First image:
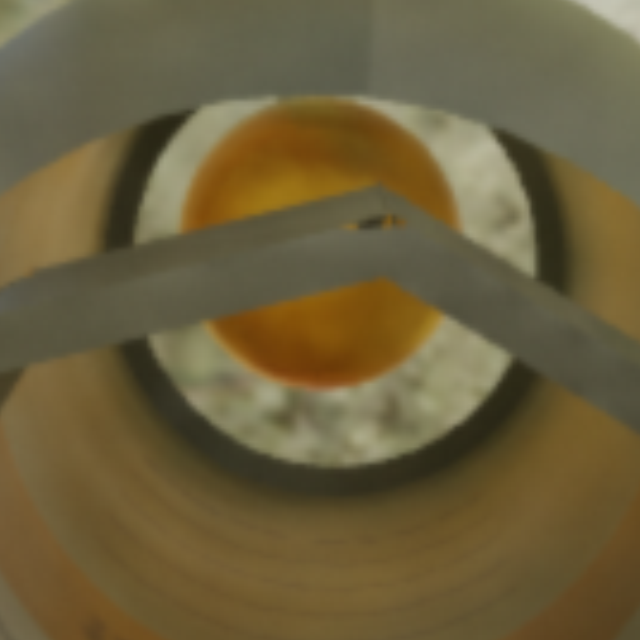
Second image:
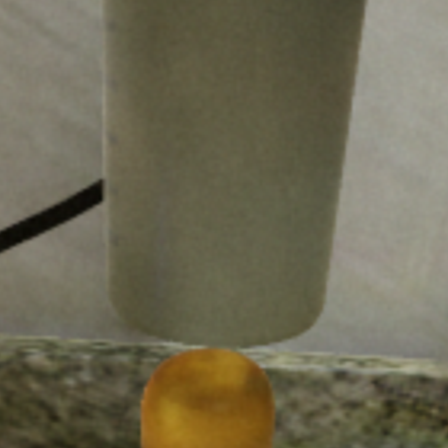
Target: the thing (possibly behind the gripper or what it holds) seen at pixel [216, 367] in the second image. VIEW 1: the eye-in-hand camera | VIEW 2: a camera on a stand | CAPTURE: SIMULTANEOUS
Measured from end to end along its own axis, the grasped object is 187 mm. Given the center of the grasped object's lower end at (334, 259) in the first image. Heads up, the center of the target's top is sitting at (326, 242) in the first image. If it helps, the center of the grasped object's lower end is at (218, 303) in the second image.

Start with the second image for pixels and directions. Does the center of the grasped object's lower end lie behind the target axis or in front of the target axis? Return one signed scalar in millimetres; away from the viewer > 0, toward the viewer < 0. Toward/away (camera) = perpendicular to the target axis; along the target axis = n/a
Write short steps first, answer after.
Leading end at (218, 303), target at (216, 367)
Gap along the axis ≈ 18.7 mm
Pushed straight on, it lands at (213, 367)
Its miss has a component of 0.2 px toward the viewer
Scale that way ≈ 2.08 px/mm
Offset = 0.2 / 2.08 = 0.1 mm
=> -0.1

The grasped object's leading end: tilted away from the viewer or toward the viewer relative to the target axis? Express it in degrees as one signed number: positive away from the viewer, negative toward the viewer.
-3
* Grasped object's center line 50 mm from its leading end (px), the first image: (331, 303)
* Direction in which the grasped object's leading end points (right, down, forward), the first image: [0.03, 0.12, 0.99]
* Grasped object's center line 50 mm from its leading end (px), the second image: (231, 91)
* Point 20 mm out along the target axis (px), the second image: (220, 299)
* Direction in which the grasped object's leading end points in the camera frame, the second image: [-0.12, 0.90, 0.42]
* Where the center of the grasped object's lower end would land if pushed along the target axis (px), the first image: (326, 247)

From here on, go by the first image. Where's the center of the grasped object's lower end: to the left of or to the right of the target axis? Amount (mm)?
Right, 0.1 mm
